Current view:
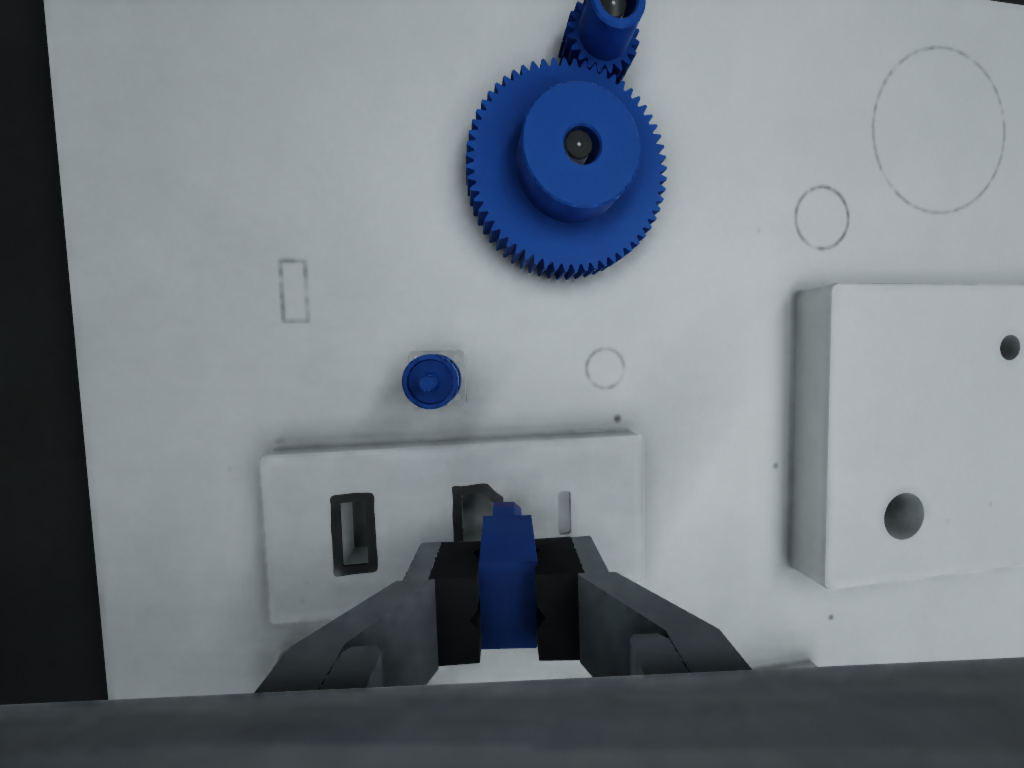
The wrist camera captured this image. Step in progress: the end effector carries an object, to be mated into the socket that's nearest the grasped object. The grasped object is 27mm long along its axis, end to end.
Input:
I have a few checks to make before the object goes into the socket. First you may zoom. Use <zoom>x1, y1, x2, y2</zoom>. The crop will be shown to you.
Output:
<zoom>420, 430, 640, 650</zoom>
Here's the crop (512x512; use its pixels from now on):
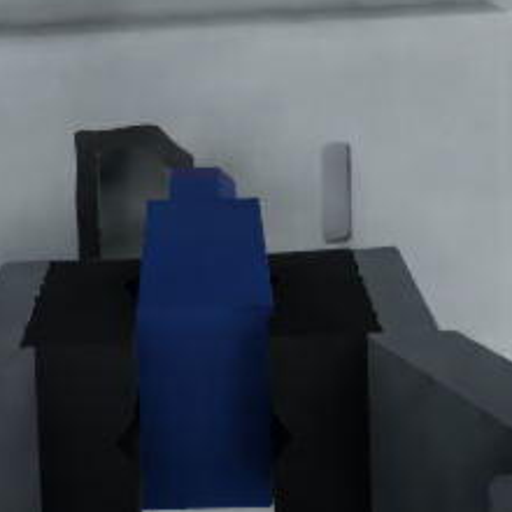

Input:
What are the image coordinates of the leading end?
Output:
(203, 229)

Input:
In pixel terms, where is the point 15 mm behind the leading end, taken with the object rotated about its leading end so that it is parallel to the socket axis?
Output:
(219, 297)

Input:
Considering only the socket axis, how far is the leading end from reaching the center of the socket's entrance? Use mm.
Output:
9.0 mm

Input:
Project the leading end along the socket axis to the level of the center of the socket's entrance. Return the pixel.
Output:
(195, 197)

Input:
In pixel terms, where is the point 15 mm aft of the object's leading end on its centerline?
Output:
(204, 316)

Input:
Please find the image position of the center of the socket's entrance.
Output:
(136, 215)

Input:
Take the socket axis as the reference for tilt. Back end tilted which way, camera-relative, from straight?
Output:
Away from the camera.

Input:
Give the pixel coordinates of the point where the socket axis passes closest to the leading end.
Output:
(138, 248)
